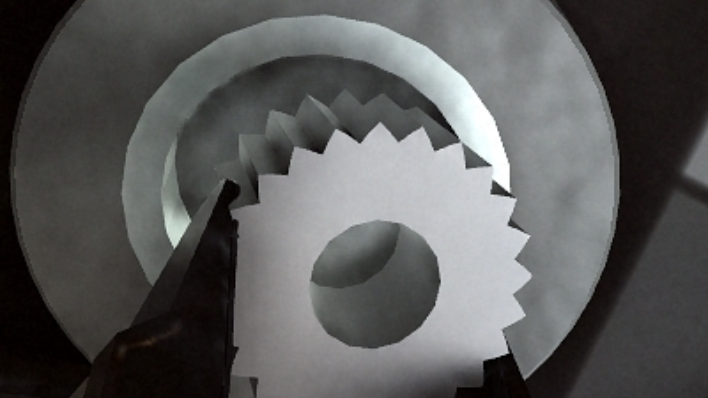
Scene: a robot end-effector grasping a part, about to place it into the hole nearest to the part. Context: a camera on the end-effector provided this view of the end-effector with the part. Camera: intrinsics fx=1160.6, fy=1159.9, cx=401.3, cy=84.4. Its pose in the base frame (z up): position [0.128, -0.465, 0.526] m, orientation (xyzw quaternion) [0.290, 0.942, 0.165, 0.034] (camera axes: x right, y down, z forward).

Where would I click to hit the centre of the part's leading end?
(342, 232)

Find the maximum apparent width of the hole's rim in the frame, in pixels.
312 px

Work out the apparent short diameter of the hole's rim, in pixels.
282 px

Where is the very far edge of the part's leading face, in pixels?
(337, 369)

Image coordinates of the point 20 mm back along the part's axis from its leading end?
(374, 283)

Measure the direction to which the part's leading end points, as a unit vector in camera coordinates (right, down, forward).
[-0.24, -0.18, 0.95]

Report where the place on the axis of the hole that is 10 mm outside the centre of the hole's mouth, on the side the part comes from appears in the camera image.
(314, 234)

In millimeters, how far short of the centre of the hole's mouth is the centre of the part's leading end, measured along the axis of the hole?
6.9 mm

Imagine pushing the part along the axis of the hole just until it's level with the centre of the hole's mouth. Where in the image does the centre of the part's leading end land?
(343, 210)

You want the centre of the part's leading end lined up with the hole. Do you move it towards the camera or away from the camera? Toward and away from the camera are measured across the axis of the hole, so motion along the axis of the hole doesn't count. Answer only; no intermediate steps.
Towards

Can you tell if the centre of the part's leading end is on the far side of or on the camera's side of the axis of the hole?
Far side

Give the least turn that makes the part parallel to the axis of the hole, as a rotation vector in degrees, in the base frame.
[0, 15, 0]

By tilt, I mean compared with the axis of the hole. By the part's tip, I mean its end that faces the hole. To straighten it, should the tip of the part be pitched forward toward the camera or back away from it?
The tip should be pitched forward toward the camera.

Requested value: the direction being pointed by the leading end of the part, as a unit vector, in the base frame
[0.25, 0.00, -0.97]

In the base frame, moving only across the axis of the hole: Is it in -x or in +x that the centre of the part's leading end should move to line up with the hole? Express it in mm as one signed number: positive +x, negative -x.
+2.2

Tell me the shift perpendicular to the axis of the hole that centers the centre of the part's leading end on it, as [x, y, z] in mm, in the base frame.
[2.2, -3.0, 0.0]

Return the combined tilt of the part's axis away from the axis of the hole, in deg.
15°
